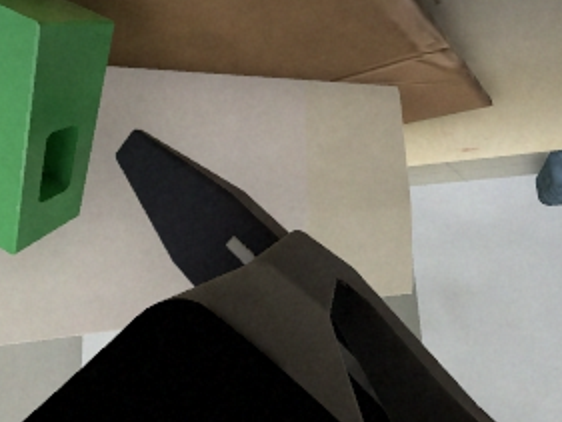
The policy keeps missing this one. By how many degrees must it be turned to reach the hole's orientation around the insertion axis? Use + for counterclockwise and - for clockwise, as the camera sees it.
16°
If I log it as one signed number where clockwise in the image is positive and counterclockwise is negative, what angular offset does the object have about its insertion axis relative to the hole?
16°
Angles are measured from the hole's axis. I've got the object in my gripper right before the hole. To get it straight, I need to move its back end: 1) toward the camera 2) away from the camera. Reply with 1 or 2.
2
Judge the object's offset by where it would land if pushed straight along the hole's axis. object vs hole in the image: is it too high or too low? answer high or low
high
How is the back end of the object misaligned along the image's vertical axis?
Tilted down
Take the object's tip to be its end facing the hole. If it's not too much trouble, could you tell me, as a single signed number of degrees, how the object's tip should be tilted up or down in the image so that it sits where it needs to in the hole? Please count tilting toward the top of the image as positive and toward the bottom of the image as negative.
-17°
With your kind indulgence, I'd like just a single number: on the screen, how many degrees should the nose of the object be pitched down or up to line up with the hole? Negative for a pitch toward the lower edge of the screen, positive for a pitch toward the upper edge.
-17°
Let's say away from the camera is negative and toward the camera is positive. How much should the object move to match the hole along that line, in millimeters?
+6.6 mm
